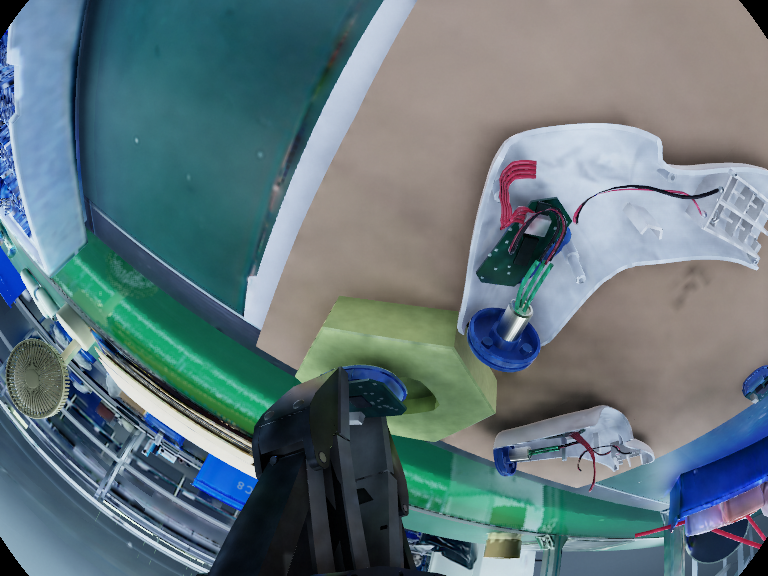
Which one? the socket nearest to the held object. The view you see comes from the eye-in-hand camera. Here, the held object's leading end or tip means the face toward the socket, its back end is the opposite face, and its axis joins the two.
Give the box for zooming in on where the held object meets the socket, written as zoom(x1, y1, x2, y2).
zoom(220, 190, 510, 480)
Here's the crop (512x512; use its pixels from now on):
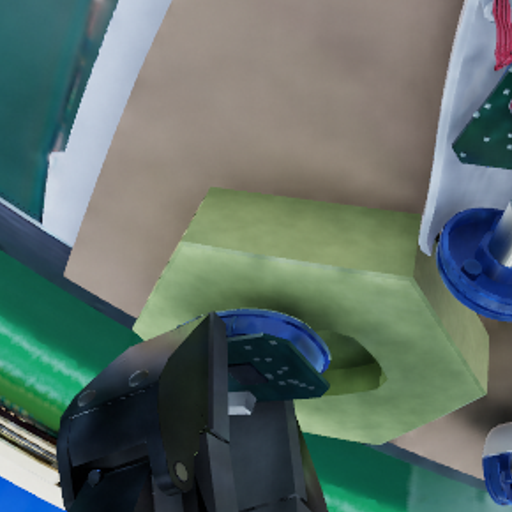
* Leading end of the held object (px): (248, 342)
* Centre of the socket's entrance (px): (299, 368)
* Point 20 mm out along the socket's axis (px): (282, 425)
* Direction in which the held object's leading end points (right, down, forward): [0.25, -0.61, 0.75]
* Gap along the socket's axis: 5 mm
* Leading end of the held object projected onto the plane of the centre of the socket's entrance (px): (253, 328)
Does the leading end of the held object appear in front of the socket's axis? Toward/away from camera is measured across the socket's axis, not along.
Yes
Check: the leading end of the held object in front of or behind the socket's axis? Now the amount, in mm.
14 mm in front
